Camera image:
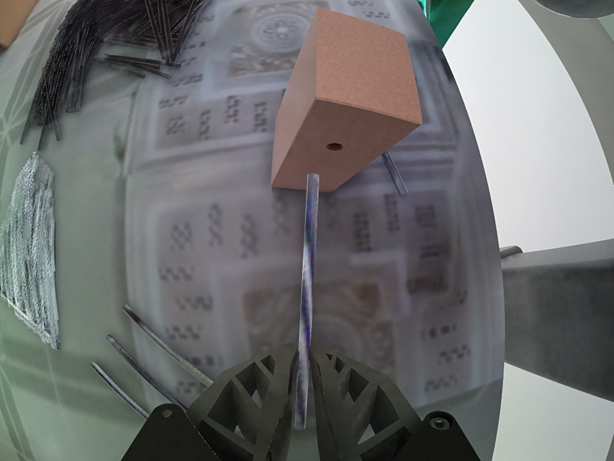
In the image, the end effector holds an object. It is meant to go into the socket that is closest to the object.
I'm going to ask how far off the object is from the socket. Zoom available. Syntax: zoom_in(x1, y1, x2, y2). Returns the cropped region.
zoom_in(260, 110, 390, 240)
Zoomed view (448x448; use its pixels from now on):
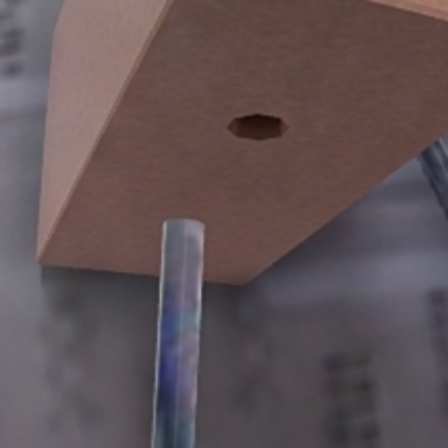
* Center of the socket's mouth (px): [258, 127]
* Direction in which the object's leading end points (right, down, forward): [0.05, -1.00, 0.06]
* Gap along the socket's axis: 10 mm
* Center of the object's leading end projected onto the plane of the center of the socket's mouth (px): [185, 146]
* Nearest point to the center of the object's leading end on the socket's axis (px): [258, 208]
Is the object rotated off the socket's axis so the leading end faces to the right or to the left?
Right
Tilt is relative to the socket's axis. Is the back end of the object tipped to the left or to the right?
left
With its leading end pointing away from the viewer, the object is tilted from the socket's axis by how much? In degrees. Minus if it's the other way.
-5
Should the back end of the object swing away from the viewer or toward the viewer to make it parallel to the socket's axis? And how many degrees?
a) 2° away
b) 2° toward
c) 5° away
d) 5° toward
d
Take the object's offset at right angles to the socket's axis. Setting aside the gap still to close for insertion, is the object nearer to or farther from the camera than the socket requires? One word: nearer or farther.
farther
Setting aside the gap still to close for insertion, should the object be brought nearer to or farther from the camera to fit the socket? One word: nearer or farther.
nearer
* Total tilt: 5°
